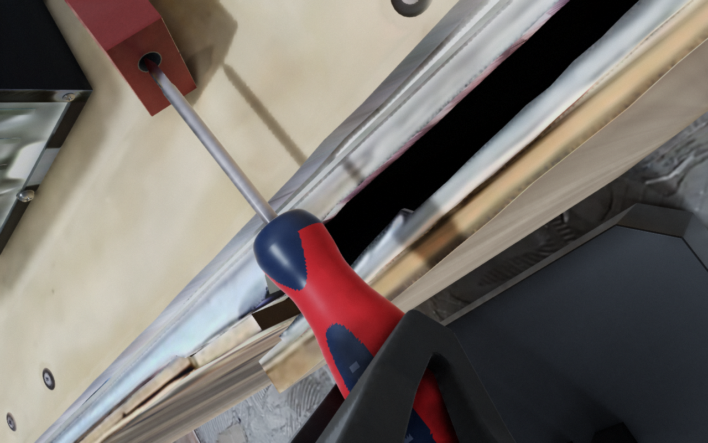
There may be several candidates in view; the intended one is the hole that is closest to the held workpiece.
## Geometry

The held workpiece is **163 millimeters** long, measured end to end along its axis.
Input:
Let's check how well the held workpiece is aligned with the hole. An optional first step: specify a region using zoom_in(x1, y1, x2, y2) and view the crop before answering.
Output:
zoom_in(100, 30, 200, 130)
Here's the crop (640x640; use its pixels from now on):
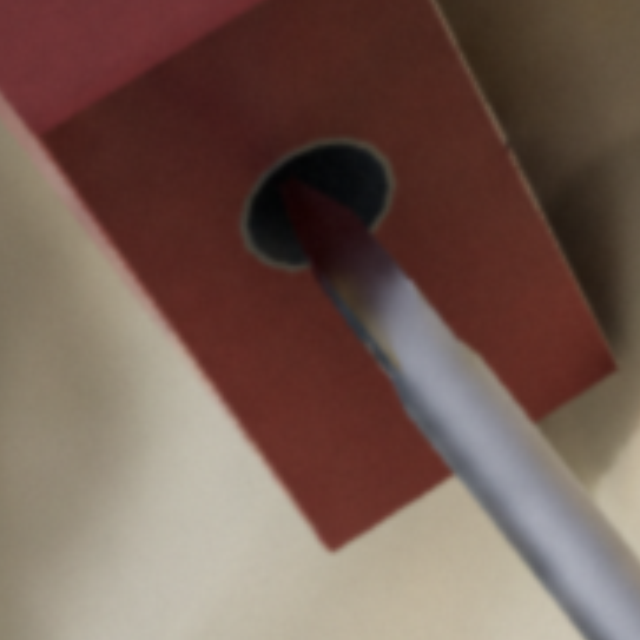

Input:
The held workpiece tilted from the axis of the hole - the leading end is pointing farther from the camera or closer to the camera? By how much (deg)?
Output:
closer, 0.9°

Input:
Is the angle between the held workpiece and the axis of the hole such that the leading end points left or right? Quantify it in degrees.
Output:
left, 0.2°

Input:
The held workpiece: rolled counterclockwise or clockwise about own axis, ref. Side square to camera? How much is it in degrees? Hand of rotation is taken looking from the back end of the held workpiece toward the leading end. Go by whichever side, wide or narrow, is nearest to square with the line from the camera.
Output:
clockwise, 10.3°

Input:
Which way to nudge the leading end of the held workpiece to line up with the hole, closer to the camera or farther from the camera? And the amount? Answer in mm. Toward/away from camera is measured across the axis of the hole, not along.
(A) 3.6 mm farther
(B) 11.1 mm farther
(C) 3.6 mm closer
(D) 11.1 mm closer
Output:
A

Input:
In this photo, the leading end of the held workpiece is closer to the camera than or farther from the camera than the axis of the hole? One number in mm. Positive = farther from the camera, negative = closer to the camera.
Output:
-3.6

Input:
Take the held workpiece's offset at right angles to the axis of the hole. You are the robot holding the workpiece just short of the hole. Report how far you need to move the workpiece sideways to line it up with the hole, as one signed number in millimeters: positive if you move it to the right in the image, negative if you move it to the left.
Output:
+0.7 mm

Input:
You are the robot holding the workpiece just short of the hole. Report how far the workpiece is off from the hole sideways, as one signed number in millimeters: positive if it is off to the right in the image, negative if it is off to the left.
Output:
-0.7 mm

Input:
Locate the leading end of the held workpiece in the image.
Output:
x=286, y=184

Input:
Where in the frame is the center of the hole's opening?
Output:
x=318, y=204

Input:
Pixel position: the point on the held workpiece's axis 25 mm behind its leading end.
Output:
x=555, y=526

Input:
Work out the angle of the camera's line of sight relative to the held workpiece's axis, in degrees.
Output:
50.7°

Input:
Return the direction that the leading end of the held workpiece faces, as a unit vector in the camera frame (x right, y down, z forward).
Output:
[-0.62, -0.74, 0.25]

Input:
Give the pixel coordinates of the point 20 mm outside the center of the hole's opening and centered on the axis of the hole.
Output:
x=526, y=468

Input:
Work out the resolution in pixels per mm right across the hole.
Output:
19.5

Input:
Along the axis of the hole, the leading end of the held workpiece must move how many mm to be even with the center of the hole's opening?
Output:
0.9 mm

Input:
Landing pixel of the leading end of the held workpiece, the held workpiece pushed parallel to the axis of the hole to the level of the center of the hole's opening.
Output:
x=276, y=172

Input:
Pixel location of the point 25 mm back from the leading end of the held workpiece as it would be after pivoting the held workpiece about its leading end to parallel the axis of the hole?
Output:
x=551, y=524
